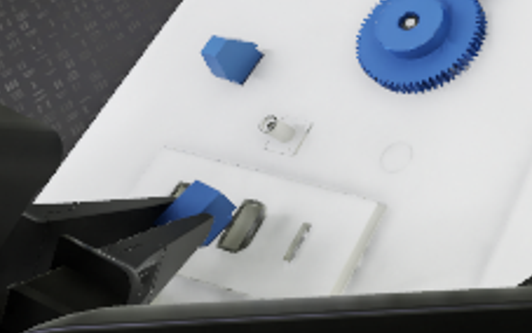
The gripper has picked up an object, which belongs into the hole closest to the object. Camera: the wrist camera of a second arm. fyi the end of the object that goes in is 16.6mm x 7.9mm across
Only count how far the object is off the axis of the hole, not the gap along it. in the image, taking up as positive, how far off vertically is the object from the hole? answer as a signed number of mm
-5.5 mm
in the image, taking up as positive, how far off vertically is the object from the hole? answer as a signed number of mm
-5.5 mm
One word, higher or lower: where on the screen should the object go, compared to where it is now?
higher
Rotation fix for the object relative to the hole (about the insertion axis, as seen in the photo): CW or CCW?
CCW
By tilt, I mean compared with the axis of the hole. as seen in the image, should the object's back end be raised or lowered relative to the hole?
it should be lowered.
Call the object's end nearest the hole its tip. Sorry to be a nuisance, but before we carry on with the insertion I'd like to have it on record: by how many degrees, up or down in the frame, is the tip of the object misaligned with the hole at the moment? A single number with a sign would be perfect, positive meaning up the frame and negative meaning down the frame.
-9.3°
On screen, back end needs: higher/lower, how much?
Lower, 9.3°
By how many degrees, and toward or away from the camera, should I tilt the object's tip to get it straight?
10.7 degrees, toward the camera.
